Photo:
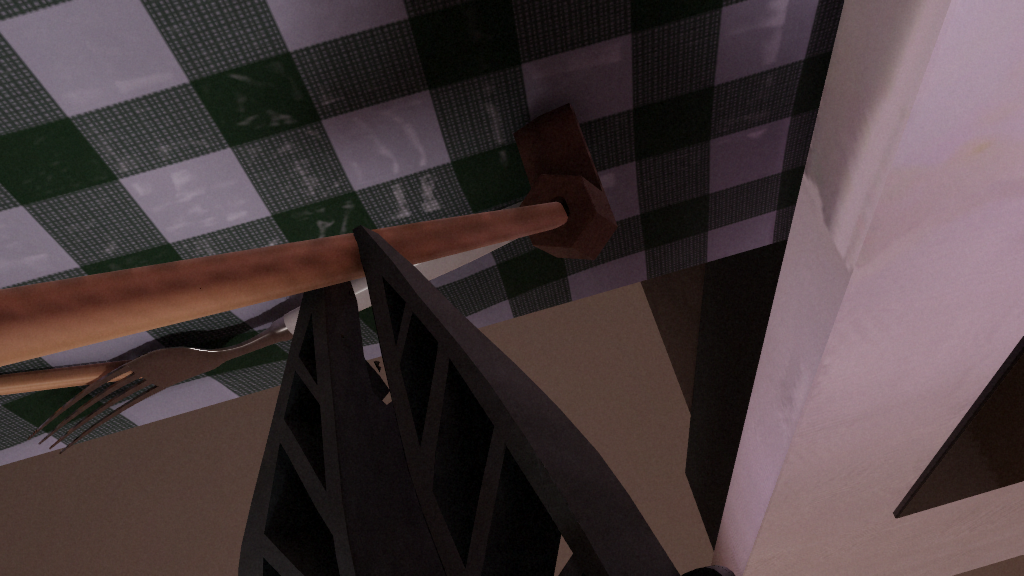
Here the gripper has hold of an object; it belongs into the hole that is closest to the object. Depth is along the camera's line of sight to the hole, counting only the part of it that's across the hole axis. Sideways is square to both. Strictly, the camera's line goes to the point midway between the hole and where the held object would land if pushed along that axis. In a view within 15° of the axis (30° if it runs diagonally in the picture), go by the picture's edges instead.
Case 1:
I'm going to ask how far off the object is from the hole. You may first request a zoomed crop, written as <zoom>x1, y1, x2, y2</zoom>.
<zoom>500, 140, 640, 280</zoom>
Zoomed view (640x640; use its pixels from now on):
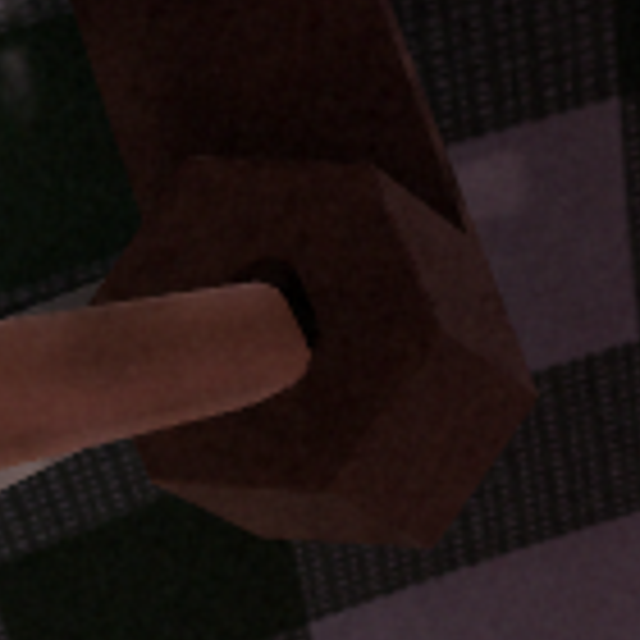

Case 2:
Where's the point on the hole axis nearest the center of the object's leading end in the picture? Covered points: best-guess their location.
(189, 280)

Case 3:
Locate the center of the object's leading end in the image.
(253, 344)

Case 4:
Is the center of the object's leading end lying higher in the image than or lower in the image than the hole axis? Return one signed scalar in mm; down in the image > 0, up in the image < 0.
+1

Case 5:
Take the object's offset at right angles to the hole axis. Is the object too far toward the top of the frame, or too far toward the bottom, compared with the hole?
Too far toward the bottom

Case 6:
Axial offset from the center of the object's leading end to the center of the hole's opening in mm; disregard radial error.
11 mm

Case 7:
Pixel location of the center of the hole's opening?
(256, 321)

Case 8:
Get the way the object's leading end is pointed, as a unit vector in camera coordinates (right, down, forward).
[0.28, -0.12, 0.95]

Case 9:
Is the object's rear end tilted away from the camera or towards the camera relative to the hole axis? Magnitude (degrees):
towards, 13°

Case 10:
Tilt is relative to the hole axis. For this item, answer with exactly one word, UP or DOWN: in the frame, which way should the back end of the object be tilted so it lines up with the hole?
UP

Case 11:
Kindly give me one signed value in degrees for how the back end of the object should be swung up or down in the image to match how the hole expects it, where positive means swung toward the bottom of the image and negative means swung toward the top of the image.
-9°

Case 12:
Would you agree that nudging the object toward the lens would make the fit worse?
Yes

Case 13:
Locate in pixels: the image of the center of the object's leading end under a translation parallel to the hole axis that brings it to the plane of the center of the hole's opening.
(318, 383)

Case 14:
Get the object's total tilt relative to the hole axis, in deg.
16°
